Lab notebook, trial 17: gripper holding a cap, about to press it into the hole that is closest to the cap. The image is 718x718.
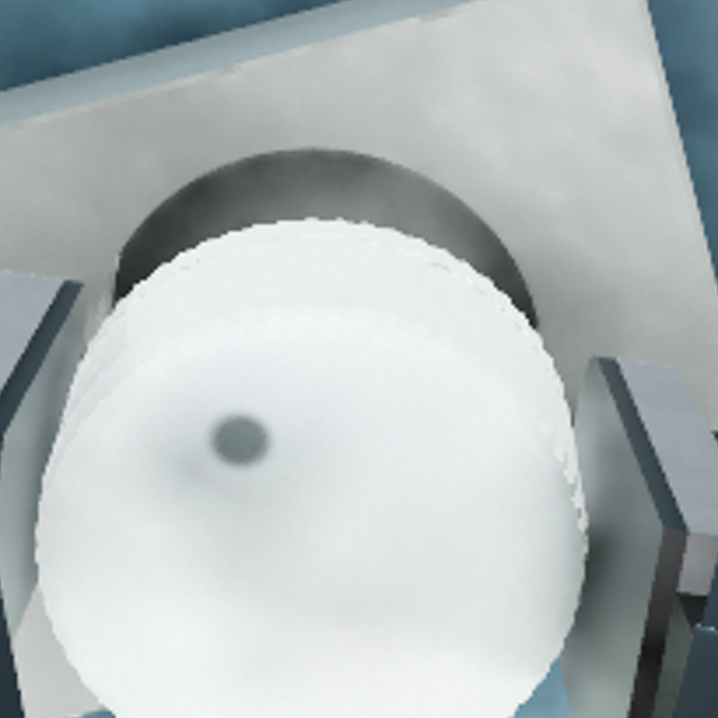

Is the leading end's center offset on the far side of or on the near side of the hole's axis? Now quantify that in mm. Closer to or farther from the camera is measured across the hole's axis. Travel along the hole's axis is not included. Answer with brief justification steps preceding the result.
Leading end at [318, 449], hole at [316, 362]
Gap along the axis ≈ 23.3 mm
Pushed straight in, it lands at [336, 335]
Its miss has a component of 29.8 px to the near side
Scale that way ≈ 9.94 px/mm
Offset = 29.8 / 9.94 = 3.0 mm
So: near side, 3.0 mm
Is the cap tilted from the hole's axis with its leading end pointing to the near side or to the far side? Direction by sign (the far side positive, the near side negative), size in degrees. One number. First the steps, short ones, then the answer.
If it were straight, the cap would be seen about 27° from end-on
It's seen about 28° from end-on
Its rear end leans 28 - 27 = 1° to the far side, so its leading end points to the near side
So: -1
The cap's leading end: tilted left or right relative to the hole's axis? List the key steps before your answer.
Leading end at [318, 449]
10 mm back along its center line: [314, 512]
If it were straight, that would be at [308, 508]
The difference has a component of 6.2 px right
At about 13.11 px/mm, that's 6.2 / 13.11 = 0.5 mm
Its rear end leans asin(0.5 / 10) = 3° that way, so its leading end points left
So: left
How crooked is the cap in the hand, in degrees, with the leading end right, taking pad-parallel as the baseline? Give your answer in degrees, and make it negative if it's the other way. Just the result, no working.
-1
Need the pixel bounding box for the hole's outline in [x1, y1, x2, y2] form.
[94, 148, 541, 562]
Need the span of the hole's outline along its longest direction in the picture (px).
450 px
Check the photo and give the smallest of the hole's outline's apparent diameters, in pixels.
411 px
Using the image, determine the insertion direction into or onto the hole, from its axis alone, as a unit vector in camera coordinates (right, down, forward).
[0.03, -0.29, 0.96]
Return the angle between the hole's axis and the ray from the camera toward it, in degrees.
24 degrees
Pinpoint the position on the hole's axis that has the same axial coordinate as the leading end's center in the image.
[296, 479]
